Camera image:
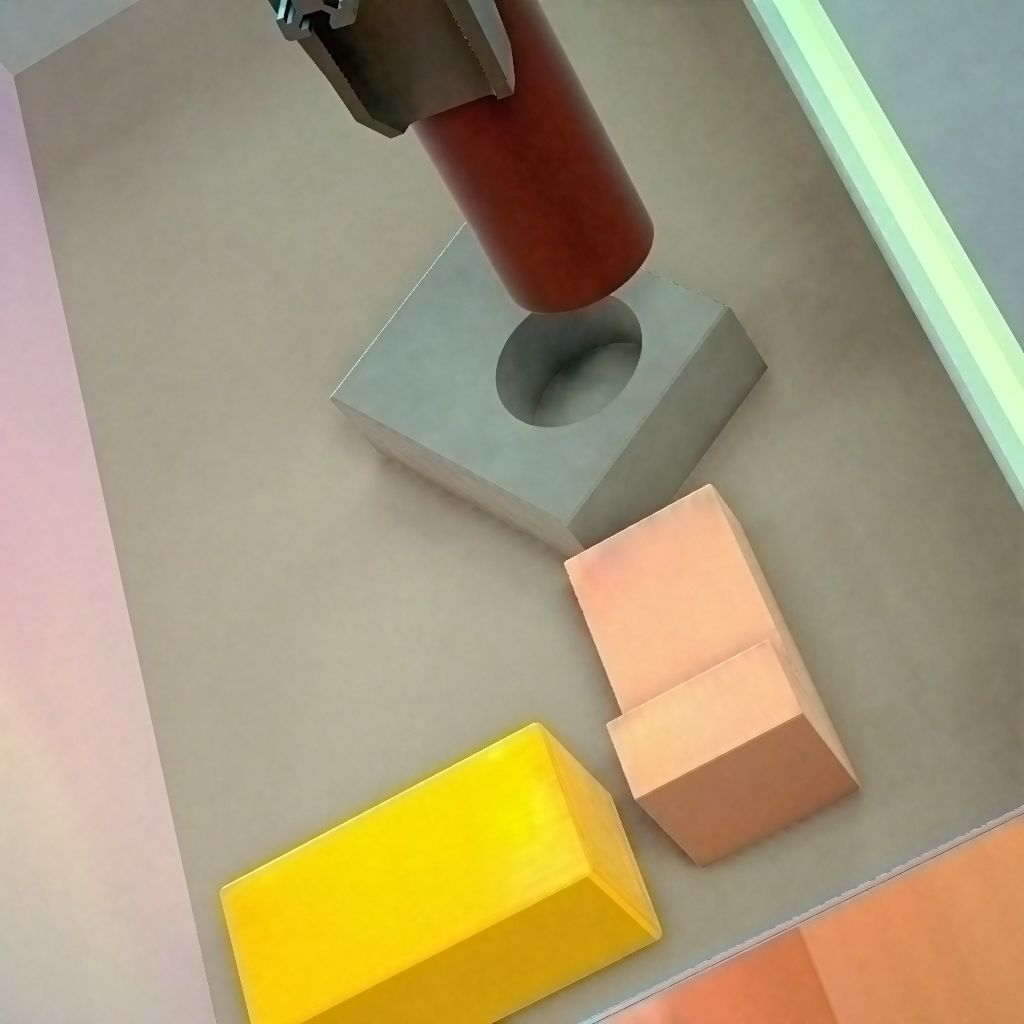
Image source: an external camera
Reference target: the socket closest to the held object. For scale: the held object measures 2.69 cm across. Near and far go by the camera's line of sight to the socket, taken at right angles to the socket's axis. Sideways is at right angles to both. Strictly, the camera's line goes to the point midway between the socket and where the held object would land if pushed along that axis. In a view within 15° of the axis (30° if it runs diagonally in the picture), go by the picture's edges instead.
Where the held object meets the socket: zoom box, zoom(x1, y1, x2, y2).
zoom(300, 0, 840, 540)
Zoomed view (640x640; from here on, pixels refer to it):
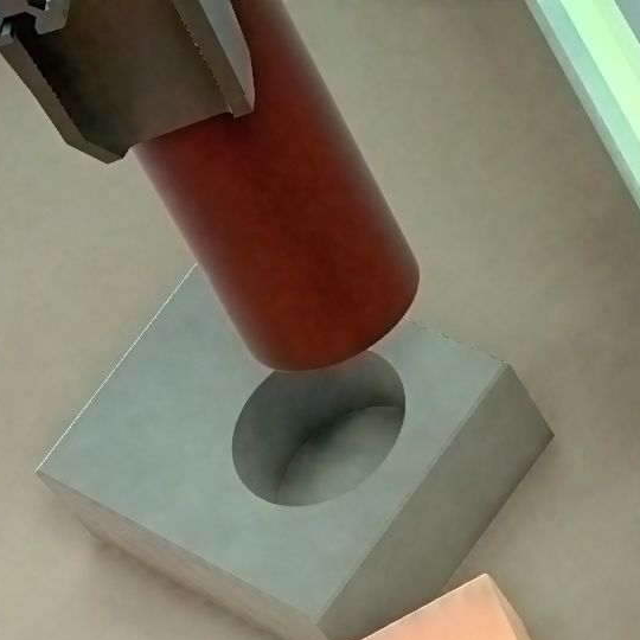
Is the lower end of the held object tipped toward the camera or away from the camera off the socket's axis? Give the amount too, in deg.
toward, 12 degrees
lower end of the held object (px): [333, 307]
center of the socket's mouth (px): [317, 424]
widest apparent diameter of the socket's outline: 190 px
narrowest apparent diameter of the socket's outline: 140 px
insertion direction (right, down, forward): [0.42, 0.49, 0.77]
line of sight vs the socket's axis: 42 degrees
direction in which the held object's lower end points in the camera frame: [0.42, 0.66, 0.63]
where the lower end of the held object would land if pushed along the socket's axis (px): [398, 401]
